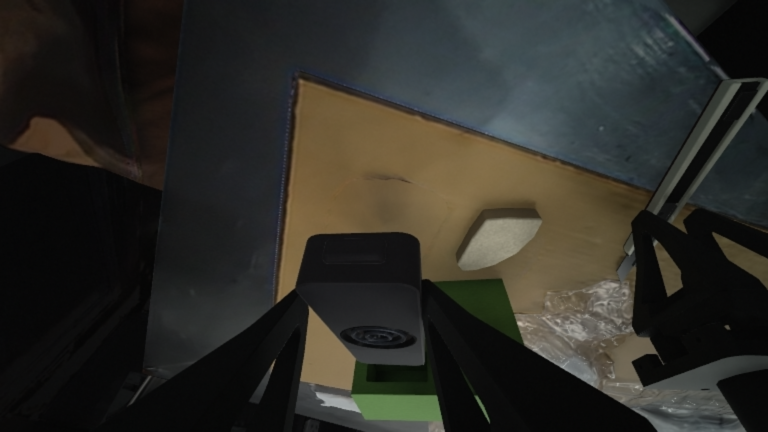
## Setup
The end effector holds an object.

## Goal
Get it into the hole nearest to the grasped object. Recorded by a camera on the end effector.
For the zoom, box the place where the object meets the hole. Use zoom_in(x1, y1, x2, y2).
zoom_in(230, 122, 540, 432)
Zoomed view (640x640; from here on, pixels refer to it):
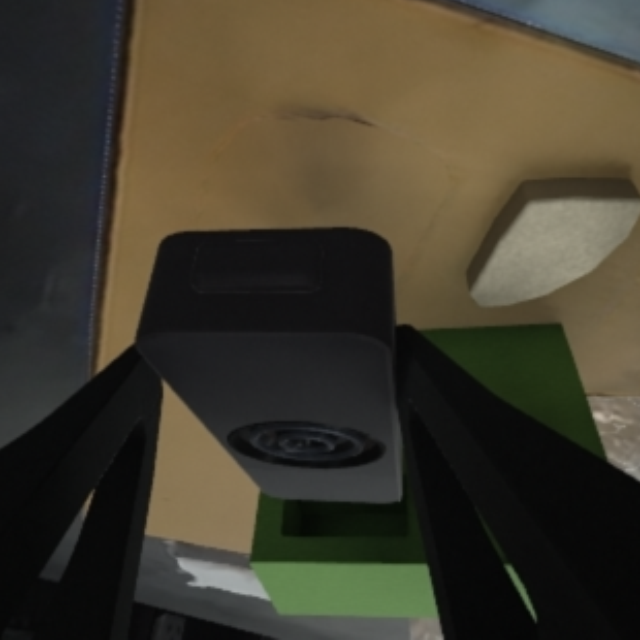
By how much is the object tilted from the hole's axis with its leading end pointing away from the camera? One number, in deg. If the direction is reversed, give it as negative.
14
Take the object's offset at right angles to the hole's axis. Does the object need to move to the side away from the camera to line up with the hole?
Yes
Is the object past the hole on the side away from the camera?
No
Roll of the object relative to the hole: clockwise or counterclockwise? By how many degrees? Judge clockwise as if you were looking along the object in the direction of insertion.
clockwise, 2°
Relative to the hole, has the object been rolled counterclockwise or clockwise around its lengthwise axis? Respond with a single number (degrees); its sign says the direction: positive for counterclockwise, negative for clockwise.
-2
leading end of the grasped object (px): (335, 468)
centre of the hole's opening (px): (344, 504)
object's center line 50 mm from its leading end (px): (315, 423)
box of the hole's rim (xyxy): [279, 474, 409, 537]
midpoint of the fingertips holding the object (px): (277, 355)
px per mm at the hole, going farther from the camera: 2.8
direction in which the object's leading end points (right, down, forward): [0.13, 0.61, 0.78]
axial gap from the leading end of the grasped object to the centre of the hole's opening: 30.0 mm
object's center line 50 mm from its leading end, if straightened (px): (311, 382)
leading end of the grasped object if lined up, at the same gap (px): (333, 464)
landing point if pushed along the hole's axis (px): (346, 508)
